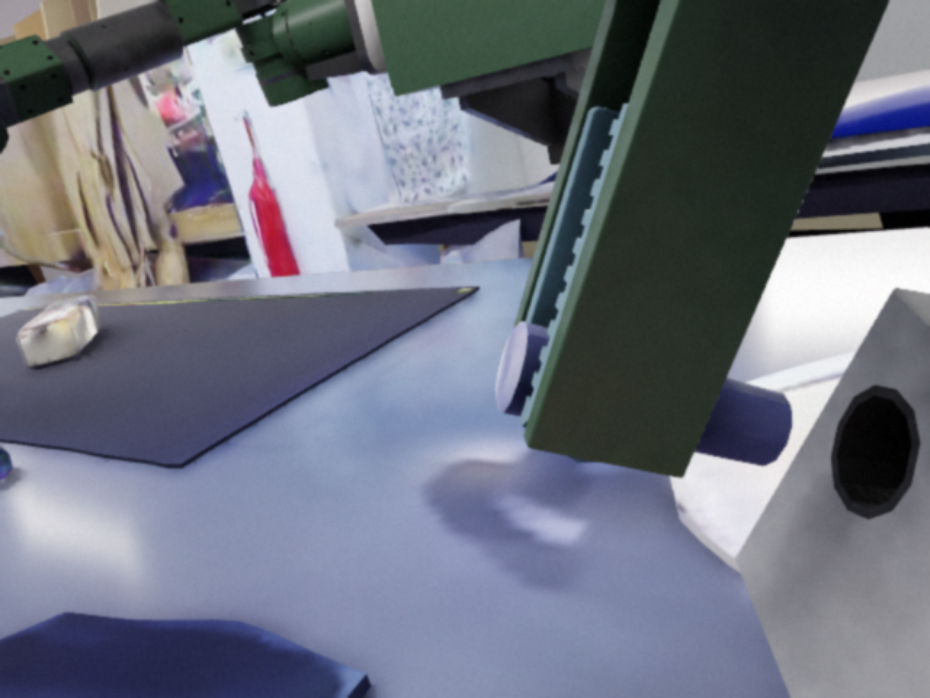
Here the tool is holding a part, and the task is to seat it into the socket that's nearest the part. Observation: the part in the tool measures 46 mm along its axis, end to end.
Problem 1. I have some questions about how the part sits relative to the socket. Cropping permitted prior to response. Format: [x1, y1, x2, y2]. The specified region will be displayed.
[590, 320, 930, 660]
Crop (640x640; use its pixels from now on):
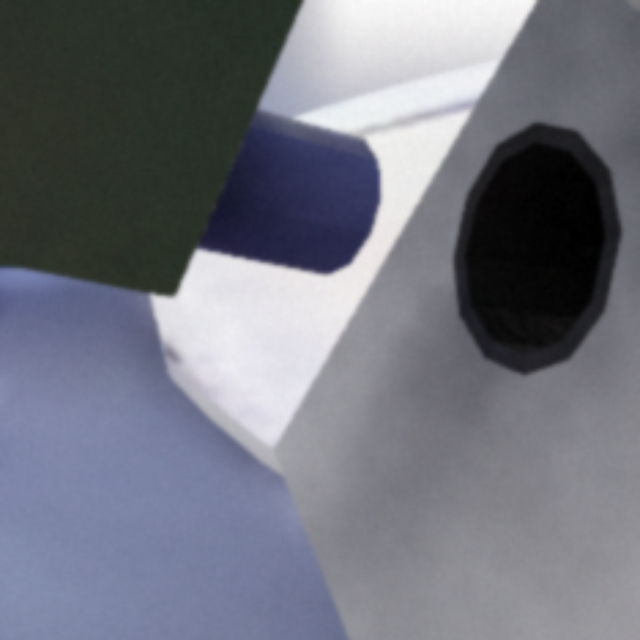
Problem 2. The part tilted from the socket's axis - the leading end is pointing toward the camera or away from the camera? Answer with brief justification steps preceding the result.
If it were straight, the part would be seen about 60° from end-on
It's seen about 57° from end-on
Its back end leans 60 - 57 = 3° toward the camera, so its leading end points away from the camera
=> away
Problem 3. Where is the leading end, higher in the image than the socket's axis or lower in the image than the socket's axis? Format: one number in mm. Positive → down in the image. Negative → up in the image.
-1.3
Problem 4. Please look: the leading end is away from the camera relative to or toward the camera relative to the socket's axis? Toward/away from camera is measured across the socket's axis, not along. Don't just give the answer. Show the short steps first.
Leading end at (346, 206), socket at (529, 247)
Gap along the axis ≈ 14.3 mm
Pushed straight in, it lands at (497, 228)
Its miss has a component of 33.8 px away from the camera
Scale that way ≈ 7.7 px/mm
Offset = 33.8 / 7.7 = 4.4 mm
=> away
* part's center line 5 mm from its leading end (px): (294, 195)
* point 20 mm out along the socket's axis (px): (309, 216)
